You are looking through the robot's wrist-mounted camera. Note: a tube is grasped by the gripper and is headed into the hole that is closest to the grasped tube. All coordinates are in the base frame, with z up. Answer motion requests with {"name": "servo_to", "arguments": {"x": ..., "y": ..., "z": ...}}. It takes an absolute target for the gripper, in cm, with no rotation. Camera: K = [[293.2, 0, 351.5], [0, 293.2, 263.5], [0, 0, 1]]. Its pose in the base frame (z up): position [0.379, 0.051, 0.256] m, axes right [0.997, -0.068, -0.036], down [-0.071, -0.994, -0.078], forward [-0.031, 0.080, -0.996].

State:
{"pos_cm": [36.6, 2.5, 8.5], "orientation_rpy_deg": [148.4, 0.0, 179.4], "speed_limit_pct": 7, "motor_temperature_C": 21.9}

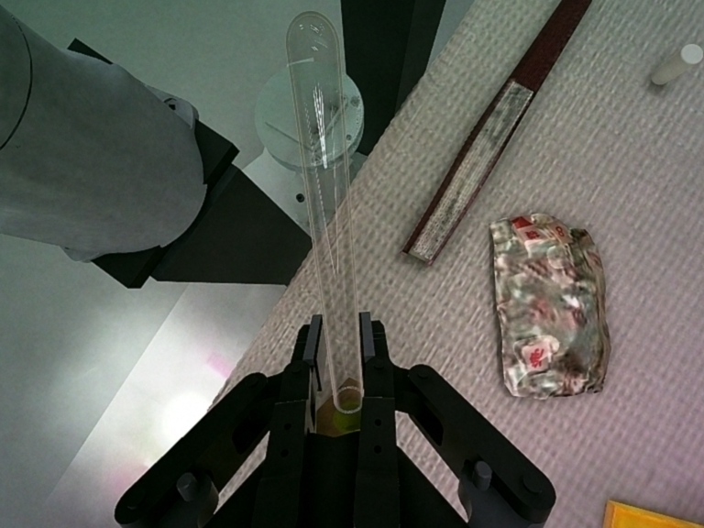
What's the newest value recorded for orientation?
[148.4, 0.0, 179.4]
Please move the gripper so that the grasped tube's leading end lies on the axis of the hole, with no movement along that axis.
{"name": "servo_to", "arguments": {"x": 36.7, "y": 2.6, "z": 8.3}}
